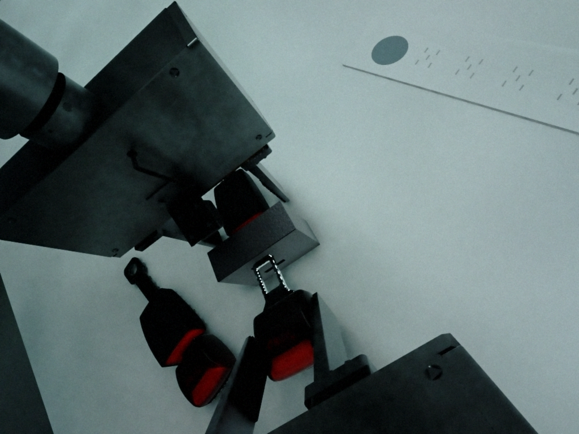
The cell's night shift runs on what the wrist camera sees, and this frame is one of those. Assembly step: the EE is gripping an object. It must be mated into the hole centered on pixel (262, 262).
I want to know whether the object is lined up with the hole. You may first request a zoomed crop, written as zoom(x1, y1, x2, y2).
zoom(180, 220, 330, 370)
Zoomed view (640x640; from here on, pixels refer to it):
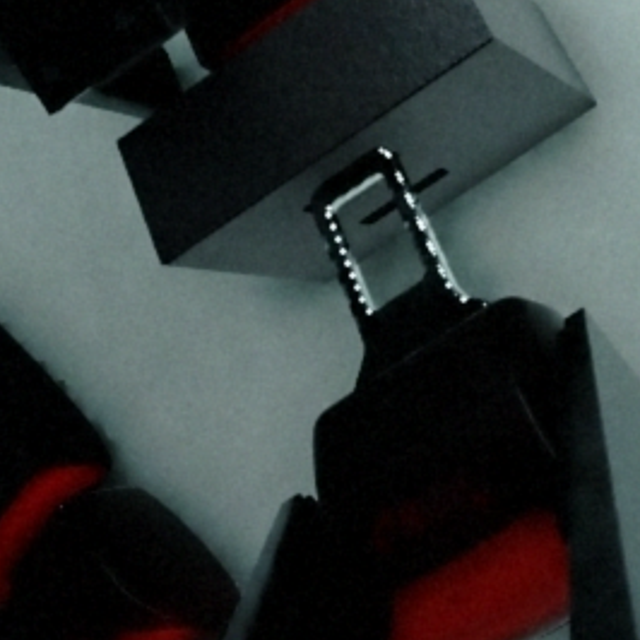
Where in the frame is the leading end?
[348, 168]
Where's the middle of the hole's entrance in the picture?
[351, 182]
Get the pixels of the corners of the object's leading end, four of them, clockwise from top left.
[307, 191], [381, 141], [388, 144], [315, 194]
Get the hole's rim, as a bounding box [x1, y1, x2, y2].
[300, 150, 402, 213]
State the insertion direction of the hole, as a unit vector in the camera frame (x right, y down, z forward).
[-0.44, -0.78, 0.45]
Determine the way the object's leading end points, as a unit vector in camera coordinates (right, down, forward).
[-0.40, -0.74, 0.53]
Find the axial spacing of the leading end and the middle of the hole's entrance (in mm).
3.0
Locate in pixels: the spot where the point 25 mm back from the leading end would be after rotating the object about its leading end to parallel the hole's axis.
[401, 281]
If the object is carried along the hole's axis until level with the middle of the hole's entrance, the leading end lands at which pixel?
[342, 155]
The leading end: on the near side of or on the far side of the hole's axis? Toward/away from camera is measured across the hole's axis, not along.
Near side
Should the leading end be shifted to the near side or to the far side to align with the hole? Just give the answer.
Far side
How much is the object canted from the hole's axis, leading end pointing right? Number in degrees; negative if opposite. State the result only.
2
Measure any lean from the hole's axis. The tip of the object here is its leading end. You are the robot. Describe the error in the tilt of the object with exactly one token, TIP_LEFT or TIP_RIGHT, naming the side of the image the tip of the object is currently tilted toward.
TIP_RIGHT
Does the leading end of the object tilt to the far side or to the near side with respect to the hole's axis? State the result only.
Far side
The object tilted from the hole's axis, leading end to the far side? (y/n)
Yes
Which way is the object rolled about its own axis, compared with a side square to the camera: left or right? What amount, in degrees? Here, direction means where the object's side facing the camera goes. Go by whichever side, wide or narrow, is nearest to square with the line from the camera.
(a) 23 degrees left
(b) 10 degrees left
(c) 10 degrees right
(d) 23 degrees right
a
